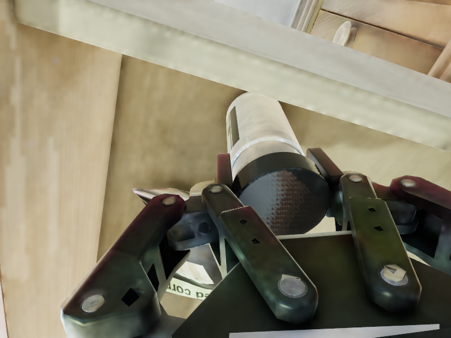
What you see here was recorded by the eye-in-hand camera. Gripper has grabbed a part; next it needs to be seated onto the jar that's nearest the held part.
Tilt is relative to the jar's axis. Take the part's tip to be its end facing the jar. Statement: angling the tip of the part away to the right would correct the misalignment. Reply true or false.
true

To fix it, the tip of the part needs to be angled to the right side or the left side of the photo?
It needs to be angled to the right side.

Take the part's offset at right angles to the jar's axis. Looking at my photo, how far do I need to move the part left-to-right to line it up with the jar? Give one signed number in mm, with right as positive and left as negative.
-1.6 mm

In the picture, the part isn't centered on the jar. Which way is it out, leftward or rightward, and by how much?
Rightward, 1.6 mm

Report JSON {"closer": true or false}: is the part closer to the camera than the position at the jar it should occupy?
{"closer": true}

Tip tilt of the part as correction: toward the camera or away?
As correction, the tip should be tilted 4° away from the camera.
